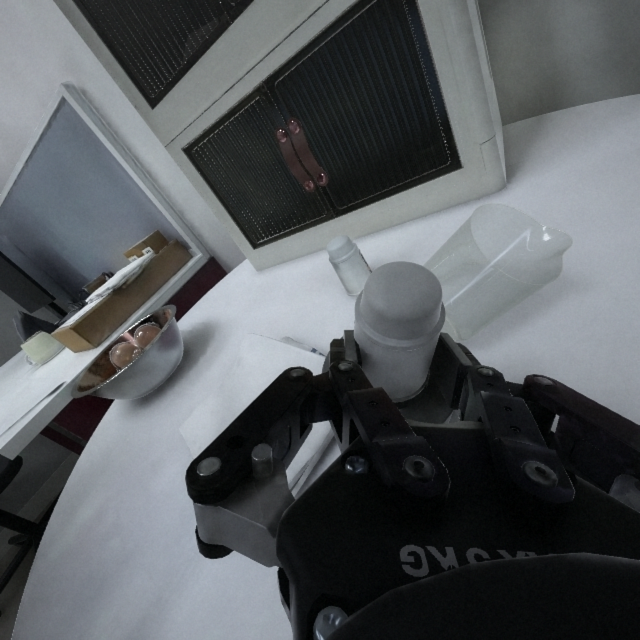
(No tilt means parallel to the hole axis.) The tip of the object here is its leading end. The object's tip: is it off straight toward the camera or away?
Away, by 5°.

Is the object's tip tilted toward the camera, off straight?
No.

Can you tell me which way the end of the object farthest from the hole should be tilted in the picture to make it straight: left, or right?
Left

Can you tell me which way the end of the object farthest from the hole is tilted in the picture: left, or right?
Right
